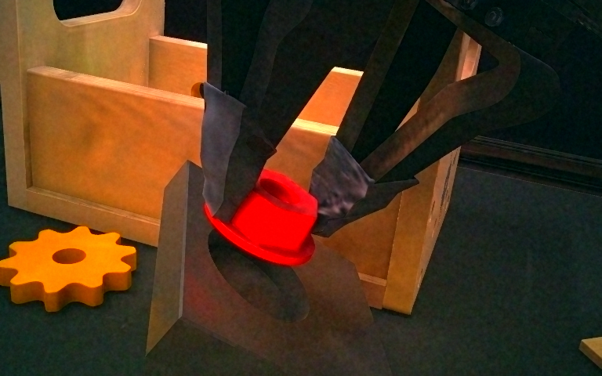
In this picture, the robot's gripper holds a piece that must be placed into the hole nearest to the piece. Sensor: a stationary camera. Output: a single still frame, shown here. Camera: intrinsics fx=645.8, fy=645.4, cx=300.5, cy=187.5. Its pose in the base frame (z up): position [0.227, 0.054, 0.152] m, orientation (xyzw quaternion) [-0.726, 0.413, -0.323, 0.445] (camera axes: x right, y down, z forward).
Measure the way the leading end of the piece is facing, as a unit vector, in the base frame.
[-0.20, 0.32, -0.93]
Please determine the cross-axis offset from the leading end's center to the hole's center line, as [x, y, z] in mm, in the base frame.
[2.4, -7.0, -4.8]
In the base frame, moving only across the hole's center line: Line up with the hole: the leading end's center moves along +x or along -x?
+x
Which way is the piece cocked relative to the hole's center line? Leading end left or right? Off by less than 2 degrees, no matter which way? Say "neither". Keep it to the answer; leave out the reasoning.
Right
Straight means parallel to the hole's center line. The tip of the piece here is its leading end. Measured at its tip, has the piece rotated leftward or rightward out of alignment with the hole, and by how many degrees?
Rightward, 11°
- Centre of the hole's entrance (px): [260, 271]
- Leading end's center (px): [258, 229]
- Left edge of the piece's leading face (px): [208, 198]
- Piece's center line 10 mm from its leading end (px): [274, 200]
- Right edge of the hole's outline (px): [307, 314]
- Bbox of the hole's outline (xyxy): [207, 226, 309, 322]
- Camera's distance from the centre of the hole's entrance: 19.2 cm
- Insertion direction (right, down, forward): [-0.63, 0.71, 0.31]
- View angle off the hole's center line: 64 degrees
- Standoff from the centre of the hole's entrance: 10 mm
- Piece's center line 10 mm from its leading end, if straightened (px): [280, 204]
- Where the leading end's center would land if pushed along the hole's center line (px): [236, 253]
